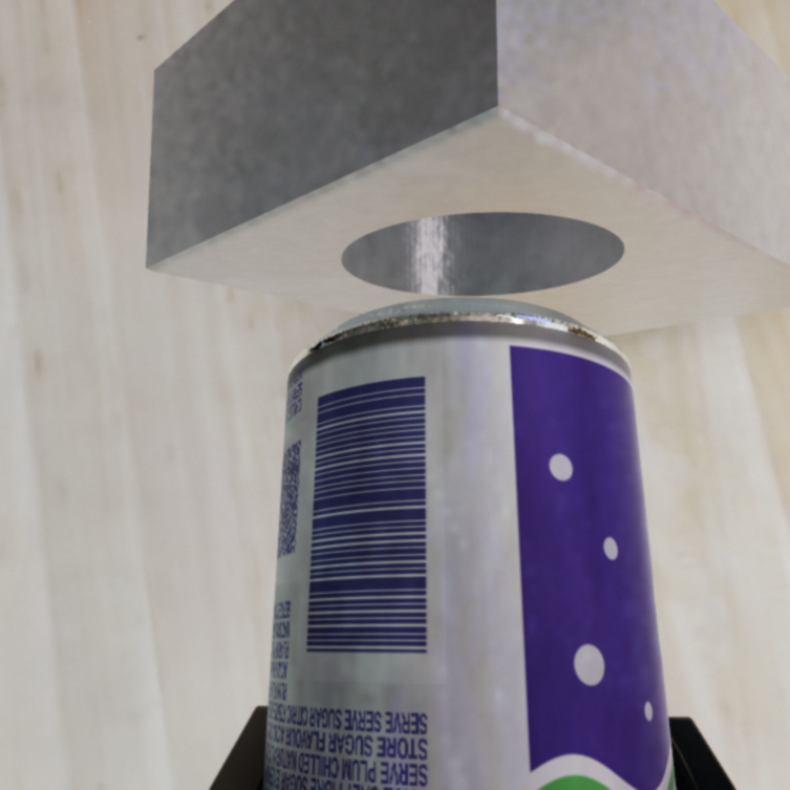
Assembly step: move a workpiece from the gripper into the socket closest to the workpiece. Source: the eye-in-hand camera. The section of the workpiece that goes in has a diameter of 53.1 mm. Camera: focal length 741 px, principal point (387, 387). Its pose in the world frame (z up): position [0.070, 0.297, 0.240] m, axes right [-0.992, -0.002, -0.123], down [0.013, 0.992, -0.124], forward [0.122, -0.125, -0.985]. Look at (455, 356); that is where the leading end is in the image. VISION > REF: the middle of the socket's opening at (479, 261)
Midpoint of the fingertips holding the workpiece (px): (466, 760)
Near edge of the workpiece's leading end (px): (451, 291)
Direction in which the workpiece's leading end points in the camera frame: [0.01, -0.94, 0.34]
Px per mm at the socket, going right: 5.2
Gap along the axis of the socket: 22.5 mm
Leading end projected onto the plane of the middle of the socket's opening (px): (454, 221)
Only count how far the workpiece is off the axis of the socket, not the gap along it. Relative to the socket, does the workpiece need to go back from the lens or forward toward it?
Back from the lens, 23.2 mm.
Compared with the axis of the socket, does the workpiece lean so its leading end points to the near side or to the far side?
Far side
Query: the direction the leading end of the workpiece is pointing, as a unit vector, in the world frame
[0.01, -0.98, -0.22]
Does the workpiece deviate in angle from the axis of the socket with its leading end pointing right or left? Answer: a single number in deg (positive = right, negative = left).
-1
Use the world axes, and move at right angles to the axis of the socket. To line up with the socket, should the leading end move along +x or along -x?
-x
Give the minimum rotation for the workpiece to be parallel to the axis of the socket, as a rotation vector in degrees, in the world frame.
[-12, 0, -1]
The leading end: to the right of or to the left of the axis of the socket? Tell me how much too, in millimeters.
Left, 4.3 mm
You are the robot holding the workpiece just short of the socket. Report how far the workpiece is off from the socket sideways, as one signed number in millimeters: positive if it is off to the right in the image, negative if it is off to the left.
-4.3 mm
